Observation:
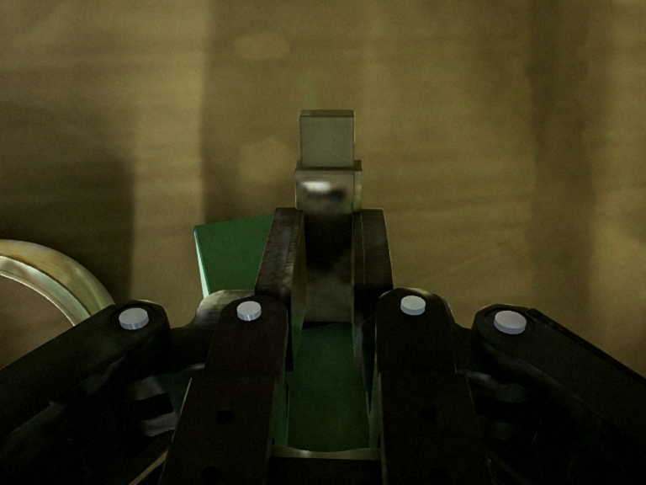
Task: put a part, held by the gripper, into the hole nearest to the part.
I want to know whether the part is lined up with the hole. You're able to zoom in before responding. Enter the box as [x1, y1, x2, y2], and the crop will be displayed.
[210, 130, 460, 380]
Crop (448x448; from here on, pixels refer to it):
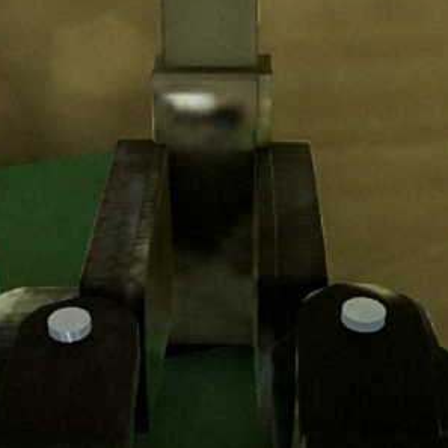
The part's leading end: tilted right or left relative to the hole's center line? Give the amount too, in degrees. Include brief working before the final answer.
Leading end at (214,332)
50 mm back along its center line: (211,16)
If it were straight, that would be at (211,14)
The difference has a component of 0.8 px left
At about 8.01 px/mm, that's 0.8 / 8.01 = 0.1 mm
Its back end leans asin(0.1 / 50) = 0° that way
Answer: 0°
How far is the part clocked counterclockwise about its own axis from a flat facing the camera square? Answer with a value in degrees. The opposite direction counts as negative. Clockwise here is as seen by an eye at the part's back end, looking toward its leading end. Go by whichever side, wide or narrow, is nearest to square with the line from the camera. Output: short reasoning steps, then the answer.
Across its leading end, its midline runs from (162,332) to (265,333)
Square to the camera, that would run from (162,333) to (265,332)
So it's rolled about 2° clockwise
Answer: -2
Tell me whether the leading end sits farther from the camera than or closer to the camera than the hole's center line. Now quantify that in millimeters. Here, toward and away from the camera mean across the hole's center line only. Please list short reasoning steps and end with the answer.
Leading end at (214,332), hole at (202,333)
Gap along the axis ≈ 0.5 mm
Pushed straight in, it lands at (214,335)
Its miss has a component of 2.1 px closer to the camera
Scale that way ≈ 4.13 px/mm
Offset = 2.1 / 4.13 = 0.5 mm
Answer: Closer, 0.5 mm
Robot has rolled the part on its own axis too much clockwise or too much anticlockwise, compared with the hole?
clockwise
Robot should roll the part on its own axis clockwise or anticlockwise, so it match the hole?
anticlockwise
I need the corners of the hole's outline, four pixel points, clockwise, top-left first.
(141,327), (245,307), (263,339), (155,360)
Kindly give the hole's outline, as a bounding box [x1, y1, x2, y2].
[141, 307, 263, 360]
